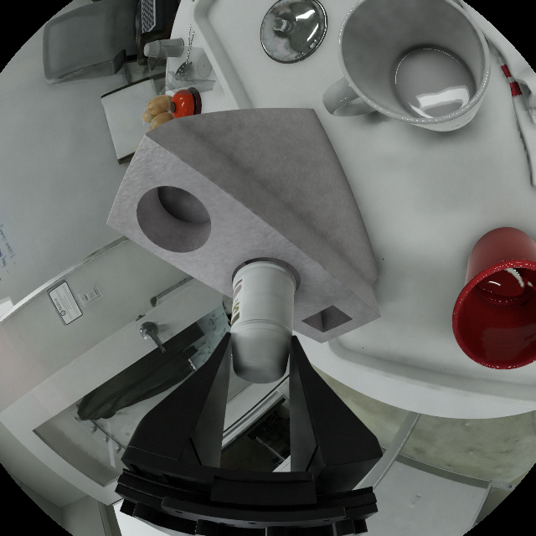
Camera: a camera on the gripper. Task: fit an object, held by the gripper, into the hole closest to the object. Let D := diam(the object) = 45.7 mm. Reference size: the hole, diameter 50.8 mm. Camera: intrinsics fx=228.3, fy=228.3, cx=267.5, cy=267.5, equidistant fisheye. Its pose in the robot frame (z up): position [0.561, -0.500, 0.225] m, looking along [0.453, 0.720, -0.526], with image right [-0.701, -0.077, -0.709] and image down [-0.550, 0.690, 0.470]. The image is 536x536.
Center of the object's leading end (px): (264, 285)
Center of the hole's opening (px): (266, 282)
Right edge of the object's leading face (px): (295, 287)
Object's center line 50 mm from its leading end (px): (261, 344)
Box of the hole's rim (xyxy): [231, 257, 300, 302]
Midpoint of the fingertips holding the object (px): (262, 342)
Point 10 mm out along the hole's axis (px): (265, 293)
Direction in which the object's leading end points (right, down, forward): [0.02, -0.63, 0.78]
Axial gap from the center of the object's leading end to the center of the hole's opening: 3.3 mm
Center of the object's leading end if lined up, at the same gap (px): (265, 285)
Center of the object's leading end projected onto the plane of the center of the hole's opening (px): (264, 282)
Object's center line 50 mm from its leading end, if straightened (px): (261, 349)

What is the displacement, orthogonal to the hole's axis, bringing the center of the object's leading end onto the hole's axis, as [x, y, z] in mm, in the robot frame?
[-0.8, -0.1, -0.8]

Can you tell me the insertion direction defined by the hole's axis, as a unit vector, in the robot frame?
[0.69, 0.00, -0.72]

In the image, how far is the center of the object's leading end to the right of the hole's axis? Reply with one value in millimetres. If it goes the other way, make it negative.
-1.1

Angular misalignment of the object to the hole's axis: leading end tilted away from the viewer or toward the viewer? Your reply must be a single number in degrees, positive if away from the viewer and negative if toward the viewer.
+7

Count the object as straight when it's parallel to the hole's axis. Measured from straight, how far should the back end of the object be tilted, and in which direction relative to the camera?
7°, away from the camera
